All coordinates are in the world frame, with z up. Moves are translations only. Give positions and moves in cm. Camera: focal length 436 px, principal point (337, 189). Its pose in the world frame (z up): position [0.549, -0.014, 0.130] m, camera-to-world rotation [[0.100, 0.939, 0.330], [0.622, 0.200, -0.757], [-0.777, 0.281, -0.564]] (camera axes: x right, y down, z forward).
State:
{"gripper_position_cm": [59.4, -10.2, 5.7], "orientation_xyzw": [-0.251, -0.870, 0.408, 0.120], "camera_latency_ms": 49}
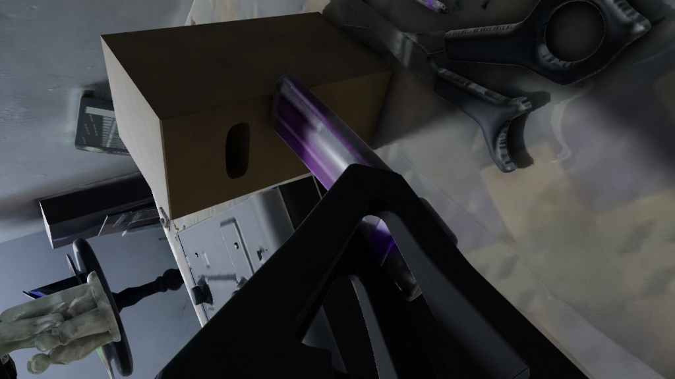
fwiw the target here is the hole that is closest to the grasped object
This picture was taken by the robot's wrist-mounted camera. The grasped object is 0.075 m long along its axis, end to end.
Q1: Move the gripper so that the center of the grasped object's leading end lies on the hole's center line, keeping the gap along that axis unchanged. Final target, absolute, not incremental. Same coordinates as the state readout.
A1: [61.0, -11.1, 7.1]
